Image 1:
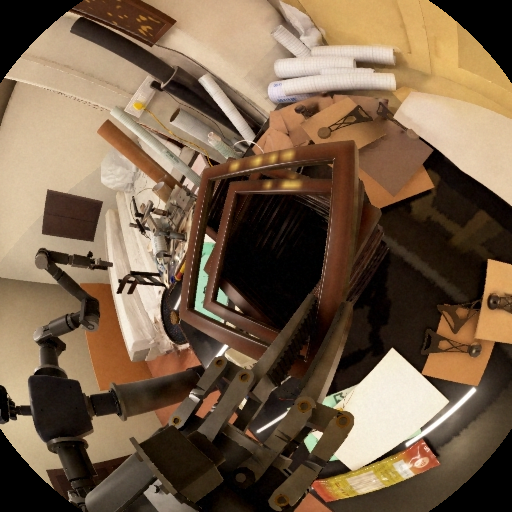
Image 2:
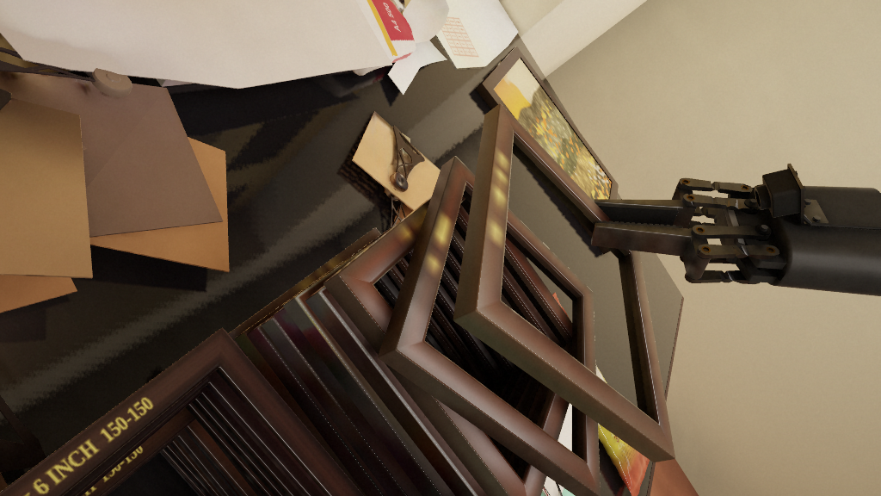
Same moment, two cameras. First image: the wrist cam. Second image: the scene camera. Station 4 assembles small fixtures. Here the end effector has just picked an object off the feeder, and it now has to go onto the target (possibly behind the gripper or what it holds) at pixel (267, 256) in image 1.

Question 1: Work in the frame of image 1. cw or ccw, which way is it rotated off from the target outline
ccw
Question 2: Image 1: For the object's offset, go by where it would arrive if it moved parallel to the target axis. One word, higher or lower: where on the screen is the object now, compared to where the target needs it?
higher
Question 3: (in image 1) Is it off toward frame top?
Yes
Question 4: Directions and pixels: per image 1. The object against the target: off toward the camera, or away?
toward the camera
